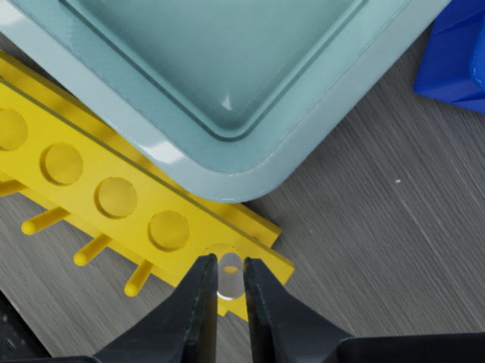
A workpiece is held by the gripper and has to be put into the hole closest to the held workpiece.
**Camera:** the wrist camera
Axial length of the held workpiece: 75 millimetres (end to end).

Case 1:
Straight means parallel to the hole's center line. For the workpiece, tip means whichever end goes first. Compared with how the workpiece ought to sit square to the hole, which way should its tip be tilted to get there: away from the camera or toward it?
Toward it

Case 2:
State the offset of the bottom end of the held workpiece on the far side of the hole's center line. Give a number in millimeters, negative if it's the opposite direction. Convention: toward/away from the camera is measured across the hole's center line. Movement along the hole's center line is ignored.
-2.2

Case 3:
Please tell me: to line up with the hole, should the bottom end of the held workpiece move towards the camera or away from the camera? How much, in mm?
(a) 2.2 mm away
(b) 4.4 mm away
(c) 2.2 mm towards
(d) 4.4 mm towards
a
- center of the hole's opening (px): (220, 263)
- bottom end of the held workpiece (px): (230, 263)
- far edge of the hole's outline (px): (219, 283)
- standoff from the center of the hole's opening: 4.6 mm
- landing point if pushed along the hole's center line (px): (230, 260)
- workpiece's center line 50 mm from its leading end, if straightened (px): (229, 302)
